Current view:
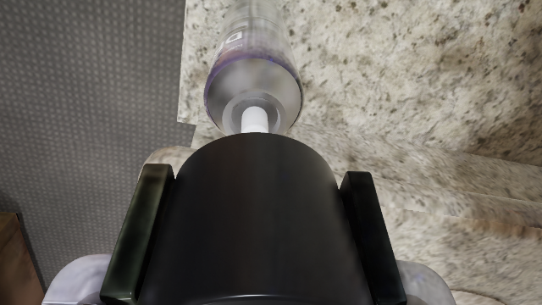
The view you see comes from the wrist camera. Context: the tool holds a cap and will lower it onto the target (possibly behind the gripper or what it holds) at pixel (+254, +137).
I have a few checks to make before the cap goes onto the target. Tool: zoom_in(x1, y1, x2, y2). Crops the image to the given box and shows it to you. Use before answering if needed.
zoom_in(90, 45, 350, 305)
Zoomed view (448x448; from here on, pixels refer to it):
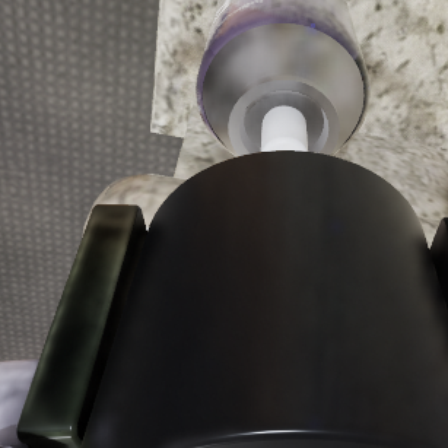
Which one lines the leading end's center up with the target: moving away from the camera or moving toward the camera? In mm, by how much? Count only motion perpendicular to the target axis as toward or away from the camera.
Away, 3.8 mm
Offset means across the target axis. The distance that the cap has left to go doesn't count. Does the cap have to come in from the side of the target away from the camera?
No
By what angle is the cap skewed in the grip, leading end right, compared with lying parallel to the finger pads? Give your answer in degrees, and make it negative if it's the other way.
-1
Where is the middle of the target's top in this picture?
(284, 160)
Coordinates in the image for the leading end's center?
(287, 266)
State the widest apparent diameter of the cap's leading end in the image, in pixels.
281 px
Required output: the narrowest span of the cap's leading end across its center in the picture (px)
203 px
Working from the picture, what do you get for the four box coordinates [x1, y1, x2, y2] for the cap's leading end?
[144, 149, 425, 353]
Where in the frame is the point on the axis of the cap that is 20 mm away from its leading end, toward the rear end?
(287, 358)
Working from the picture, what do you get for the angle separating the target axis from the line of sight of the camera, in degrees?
34°
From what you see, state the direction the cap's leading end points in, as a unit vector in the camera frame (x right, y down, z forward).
[-0.04, -0.59, 0.81]
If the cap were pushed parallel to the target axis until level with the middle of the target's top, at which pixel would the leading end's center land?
(285, 147)
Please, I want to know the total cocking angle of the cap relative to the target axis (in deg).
1°
